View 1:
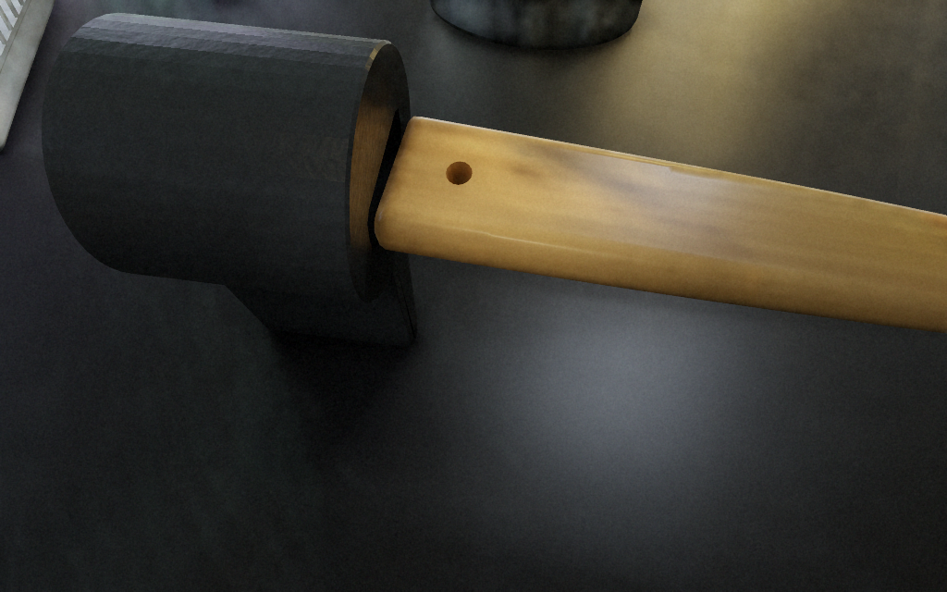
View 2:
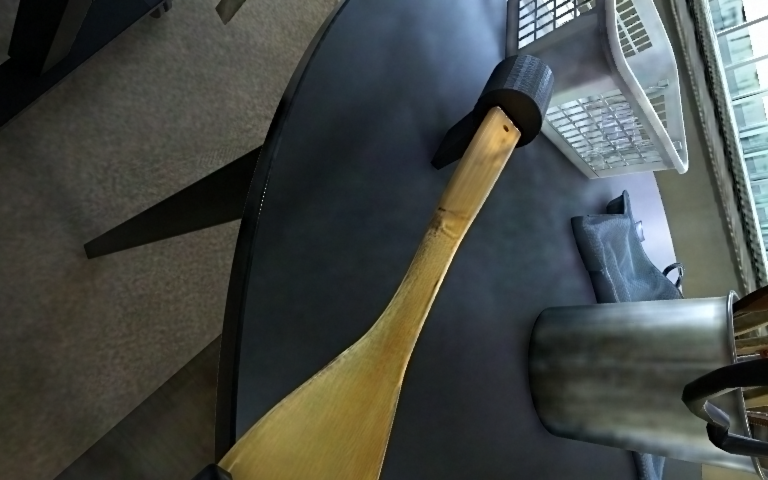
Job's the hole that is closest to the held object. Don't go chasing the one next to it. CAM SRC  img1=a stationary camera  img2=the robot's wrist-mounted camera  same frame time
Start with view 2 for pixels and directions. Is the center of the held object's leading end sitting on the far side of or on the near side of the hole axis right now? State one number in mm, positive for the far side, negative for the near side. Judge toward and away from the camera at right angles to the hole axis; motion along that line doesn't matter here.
0.0

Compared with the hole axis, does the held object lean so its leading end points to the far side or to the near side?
Far side

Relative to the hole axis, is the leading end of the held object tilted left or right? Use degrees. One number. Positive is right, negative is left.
2

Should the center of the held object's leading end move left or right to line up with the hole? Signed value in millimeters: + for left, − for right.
0.0
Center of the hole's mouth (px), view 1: [386, 179]
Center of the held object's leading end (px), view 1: [392, 179]
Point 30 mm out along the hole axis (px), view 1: [548, 197]
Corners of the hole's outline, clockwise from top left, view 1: [397, 102], [403, 143], [374, 258], [365, 223]
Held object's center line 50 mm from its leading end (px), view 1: [668, 220]
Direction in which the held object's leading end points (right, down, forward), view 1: [-0.98, -0.17, 0.11]
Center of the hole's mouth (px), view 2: [505, 120]
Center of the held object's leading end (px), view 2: [505, 121]
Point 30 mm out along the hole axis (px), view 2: [494, 147]
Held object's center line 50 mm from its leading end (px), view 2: [484, 162]
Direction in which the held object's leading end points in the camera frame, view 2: [0.43, -0.66, 0.62]
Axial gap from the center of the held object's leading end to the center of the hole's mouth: 1.1 mm
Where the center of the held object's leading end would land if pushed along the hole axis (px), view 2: [505, 120]
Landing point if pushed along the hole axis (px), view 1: [386, 179]
